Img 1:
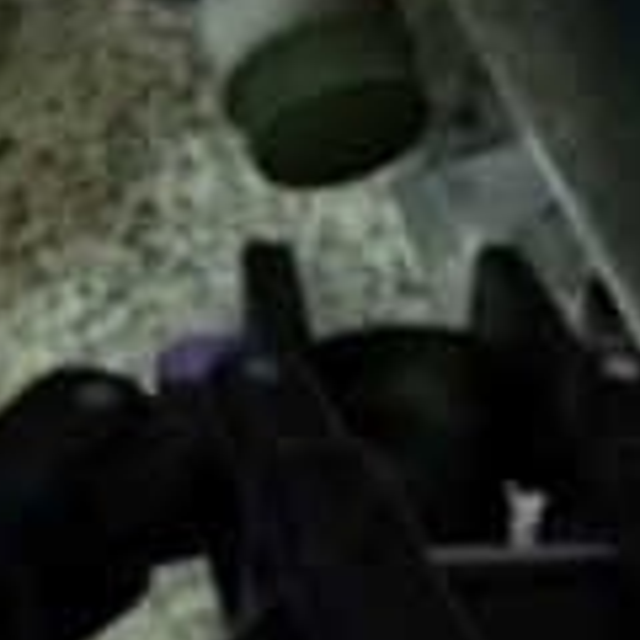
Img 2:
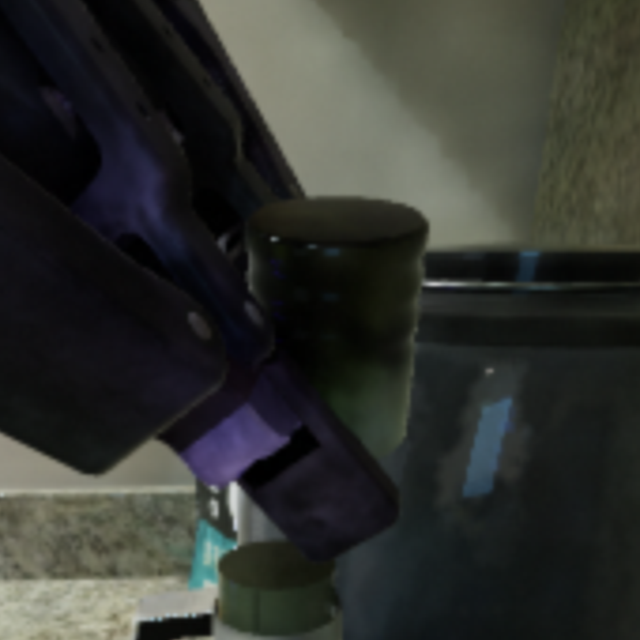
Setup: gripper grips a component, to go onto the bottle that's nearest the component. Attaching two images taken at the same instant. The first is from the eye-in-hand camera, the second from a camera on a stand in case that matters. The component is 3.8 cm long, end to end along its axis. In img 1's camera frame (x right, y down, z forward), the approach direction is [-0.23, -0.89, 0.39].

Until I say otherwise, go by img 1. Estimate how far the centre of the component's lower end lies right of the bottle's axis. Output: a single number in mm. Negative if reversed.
-4.1

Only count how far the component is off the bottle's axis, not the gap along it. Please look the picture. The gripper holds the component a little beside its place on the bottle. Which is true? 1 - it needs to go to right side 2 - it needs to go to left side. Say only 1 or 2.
1

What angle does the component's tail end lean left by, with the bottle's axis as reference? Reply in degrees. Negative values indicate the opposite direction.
+13.8

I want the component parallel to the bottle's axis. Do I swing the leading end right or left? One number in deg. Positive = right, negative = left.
-13.8

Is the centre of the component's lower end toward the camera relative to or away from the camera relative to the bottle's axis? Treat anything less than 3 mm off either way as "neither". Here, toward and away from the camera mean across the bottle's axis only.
away

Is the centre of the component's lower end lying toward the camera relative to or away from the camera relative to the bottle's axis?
away
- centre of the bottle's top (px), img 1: (343, 137)
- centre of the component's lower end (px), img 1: (393, 366)
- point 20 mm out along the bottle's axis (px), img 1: (386, 256)
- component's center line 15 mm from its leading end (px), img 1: (399, 468)
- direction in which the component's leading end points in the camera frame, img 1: [0.00, -0.93, 0.37]
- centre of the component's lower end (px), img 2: (329, 426)
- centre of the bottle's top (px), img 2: (276, 563)
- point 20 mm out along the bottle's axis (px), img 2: (275, 477)
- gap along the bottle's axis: 31.5 mm
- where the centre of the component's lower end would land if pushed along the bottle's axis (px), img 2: (326, 567)
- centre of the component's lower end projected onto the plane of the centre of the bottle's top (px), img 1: (330, 180)

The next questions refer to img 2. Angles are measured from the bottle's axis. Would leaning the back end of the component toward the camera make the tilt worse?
Yes

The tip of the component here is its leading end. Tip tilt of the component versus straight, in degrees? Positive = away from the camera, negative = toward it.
+13.9°
